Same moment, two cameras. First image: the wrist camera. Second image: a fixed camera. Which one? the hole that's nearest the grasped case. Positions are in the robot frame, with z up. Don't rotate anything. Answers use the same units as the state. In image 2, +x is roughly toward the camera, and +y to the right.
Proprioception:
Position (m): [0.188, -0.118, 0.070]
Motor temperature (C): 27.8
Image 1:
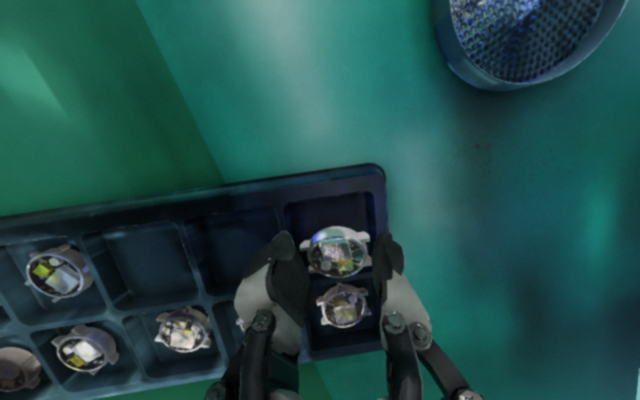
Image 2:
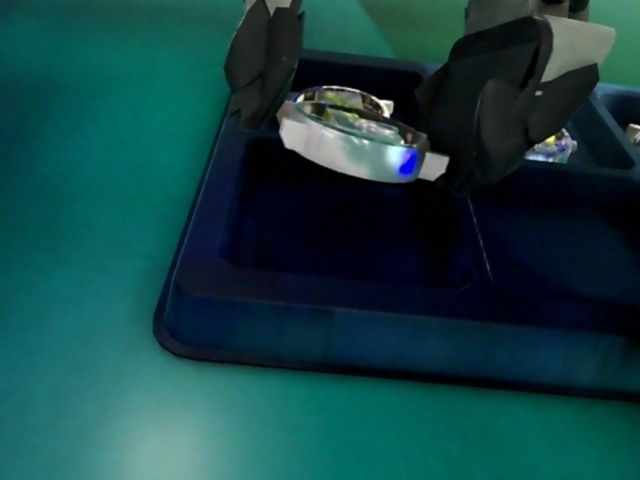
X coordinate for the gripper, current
0.188 m
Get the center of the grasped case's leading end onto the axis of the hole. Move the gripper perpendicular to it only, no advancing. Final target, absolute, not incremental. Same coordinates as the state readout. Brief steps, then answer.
Now at [0.188, -0.118, 0.070]
Move by [-0.001, 0.001, 0.000]
x: 0.188 - 0.001 = 0.187
y: -0.118 + 0.001 = -0.117
z: 0.070 + 0.000 = 0.070
So: [0.187, -0.117, 0.070]
